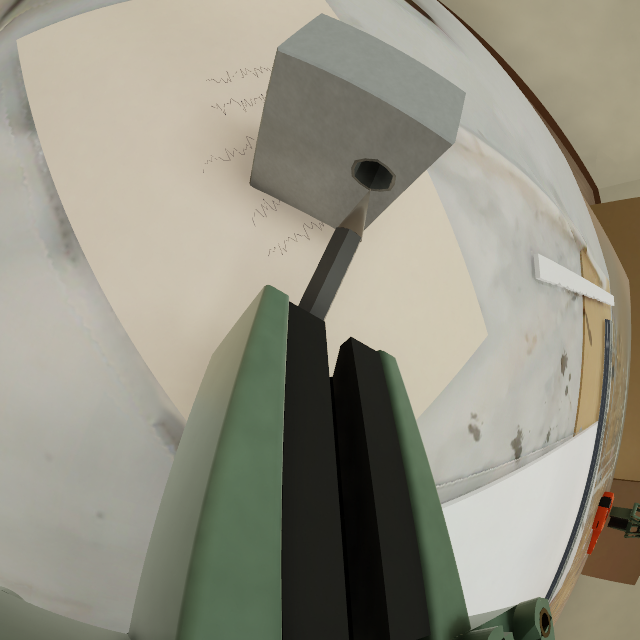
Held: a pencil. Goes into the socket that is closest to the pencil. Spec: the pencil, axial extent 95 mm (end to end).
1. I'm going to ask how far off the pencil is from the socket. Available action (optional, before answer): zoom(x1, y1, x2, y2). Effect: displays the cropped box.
zoom(300, 150, 450, 300)
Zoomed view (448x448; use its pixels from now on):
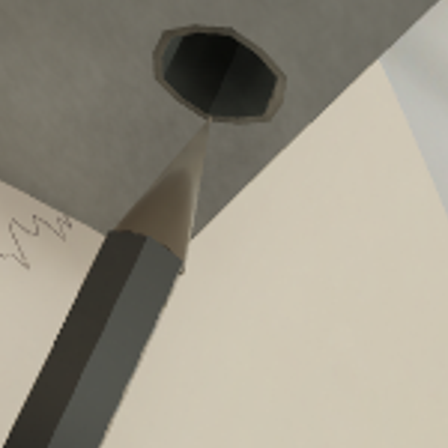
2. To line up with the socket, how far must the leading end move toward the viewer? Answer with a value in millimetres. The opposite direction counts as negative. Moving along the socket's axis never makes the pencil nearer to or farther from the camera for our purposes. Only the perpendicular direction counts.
1.6
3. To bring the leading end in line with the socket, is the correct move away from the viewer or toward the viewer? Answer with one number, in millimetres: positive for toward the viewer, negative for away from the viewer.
1.6
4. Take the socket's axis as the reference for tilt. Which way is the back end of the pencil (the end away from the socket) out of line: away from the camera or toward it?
Away from the camera
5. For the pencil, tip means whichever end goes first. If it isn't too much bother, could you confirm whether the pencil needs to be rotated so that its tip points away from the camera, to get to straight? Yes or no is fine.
Yes
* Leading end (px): (211, 115)
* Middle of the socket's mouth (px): (218, 76)
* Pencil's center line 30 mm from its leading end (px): (65, 422)
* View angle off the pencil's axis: 54.9°
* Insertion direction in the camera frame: [0.38, -0.89, 0.25]
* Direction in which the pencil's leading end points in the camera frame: [0.41, -0.89, 0.18]
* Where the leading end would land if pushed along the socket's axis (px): (222, 91)
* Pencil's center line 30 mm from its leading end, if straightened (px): (78, 417)
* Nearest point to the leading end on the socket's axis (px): (207, 100)
